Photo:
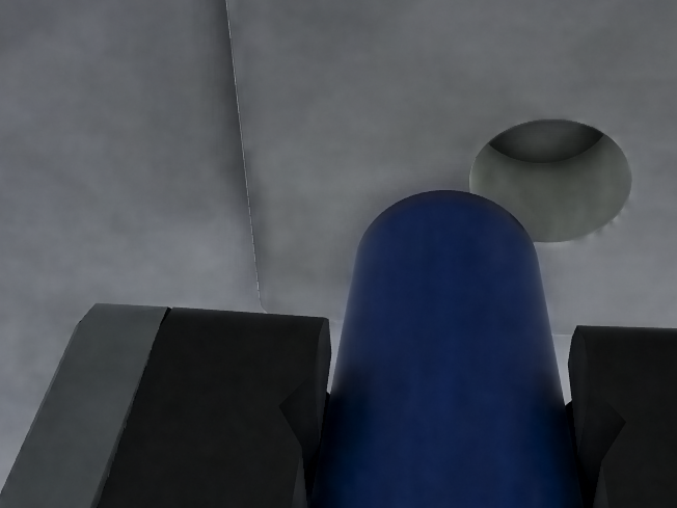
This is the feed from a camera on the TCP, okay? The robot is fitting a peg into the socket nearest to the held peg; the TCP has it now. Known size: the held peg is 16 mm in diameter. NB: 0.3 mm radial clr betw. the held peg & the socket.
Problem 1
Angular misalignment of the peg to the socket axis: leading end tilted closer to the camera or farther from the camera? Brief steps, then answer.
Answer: If it were straight, the peg would be seen about 47° from end-on
It's seen about 31° from end-on
Its rear end leans 47 - 31 = 16° closer to the camera, so its leading end points farther from the camera
Final answer: farther
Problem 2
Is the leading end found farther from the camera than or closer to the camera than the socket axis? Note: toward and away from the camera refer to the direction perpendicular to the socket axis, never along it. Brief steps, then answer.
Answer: Leading end at [446, 271], socket at [550, 184]
Gap along the axis ≈ 17.7 mm
Pushed straight in, it lands at [451, 142]
Its miss has a component of 43.5 px closer to the camera
Scale that way ≈ 7.43 px/mm
Offset = 43.5 / 7.43 = 5.9 mm
Final answer: closer
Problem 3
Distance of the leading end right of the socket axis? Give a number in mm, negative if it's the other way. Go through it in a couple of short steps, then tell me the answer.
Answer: Leading end at [446, 271], socket at [550, 184]
Gap along the axis ≈ 17.7 mm
Pushed straight in, it lands at [451, 142]
Its miss has a component of 97.2 px left
Scale that way ≈ 9.62 px/mm
Offset = 97.2 / 9.62 = 10.1 mm
Final answer: -10.1
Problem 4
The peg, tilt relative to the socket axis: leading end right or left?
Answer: left
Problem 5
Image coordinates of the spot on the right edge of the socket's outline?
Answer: [631, 183]
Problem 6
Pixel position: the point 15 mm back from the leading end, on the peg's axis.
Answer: [446, 385]
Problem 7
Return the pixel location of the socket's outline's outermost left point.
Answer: [469, 185]
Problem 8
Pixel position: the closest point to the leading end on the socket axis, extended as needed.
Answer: [563, 317]
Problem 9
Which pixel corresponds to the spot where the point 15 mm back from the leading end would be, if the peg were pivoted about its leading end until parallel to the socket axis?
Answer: [440, 427]
